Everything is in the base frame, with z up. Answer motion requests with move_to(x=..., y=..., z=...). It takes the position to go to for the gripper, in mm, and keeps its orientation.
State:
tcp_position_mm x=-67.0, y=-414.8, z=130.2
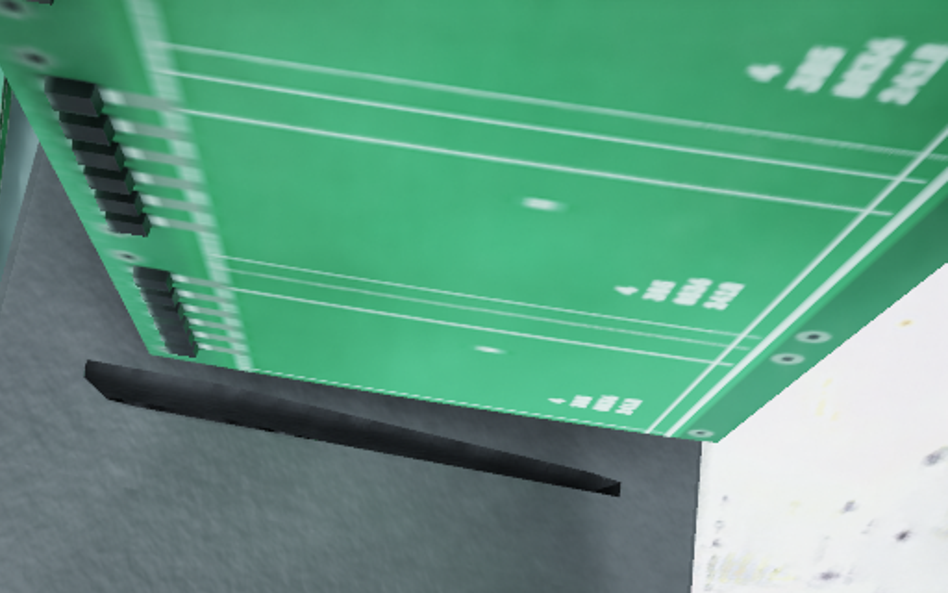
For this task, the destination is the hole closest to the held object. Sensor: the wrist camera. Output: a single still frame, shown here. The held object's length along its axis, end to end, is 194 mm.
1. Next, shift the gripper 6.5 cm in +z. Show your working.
Now at x=-67.0, y=-414.8, z=130.2
Move by x=0.0, y=0.0, z=65.0
x: -67.0 + 0.0 = -67.0
y: -414.8 + 0.0 = -414.8
z: 130.2 + 65.0 = 195.2
Answer: move_to(x=-67.0, y=-414.8, z=195.2)
